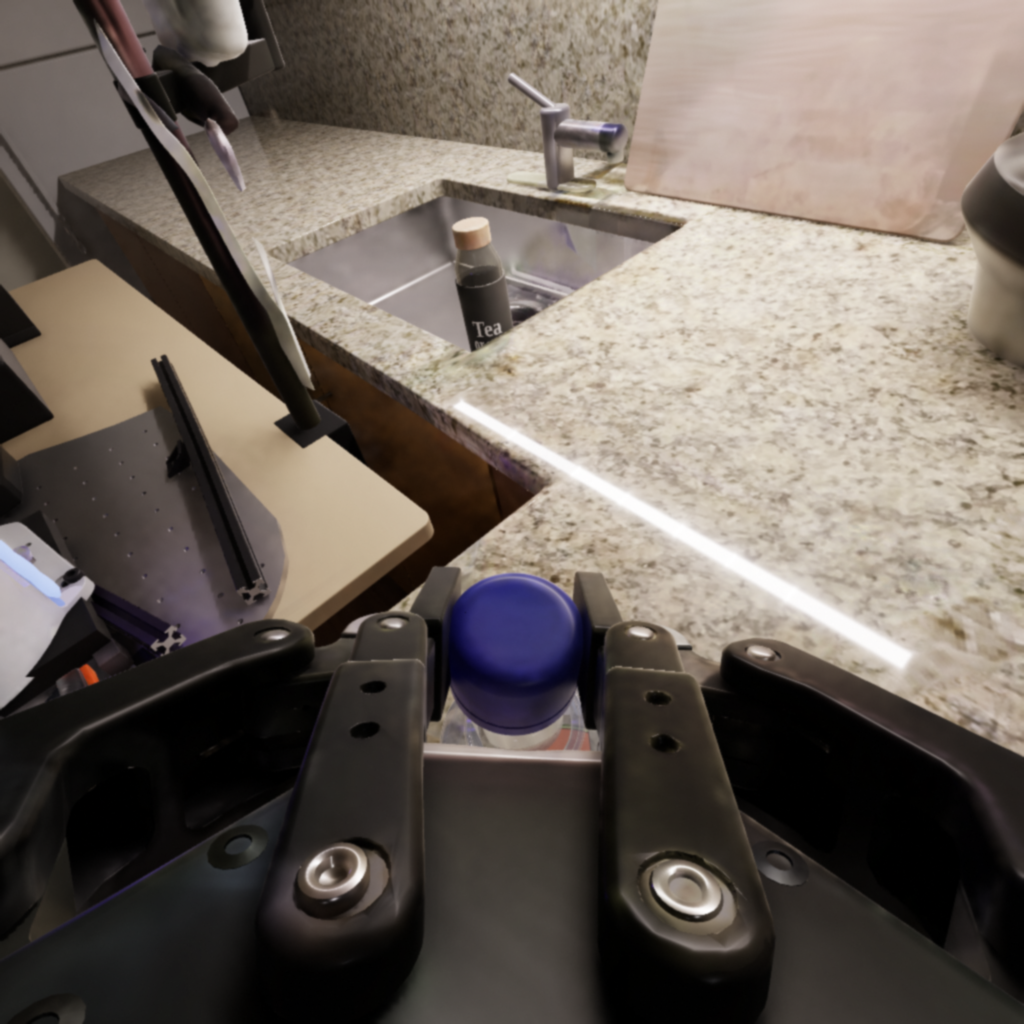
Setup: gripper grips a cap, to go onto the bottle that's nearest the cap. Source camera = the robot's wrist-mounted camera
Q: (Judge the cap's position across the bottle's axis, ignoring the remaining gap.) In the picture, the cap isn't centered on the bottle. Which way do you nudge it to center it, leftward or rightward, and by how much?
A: Leftward, 1.1 mm
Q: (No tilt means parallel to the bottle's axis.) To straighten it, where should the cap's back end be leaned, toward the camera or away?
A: It should be leaned away from the camera.
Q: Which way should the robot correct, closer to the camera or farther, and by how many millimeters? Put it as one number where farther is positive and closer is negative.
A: -1.9 mm
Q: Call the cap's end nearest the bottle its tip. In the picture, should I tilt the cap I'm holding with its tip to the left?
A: No
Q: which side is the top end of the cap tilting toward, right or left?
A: right
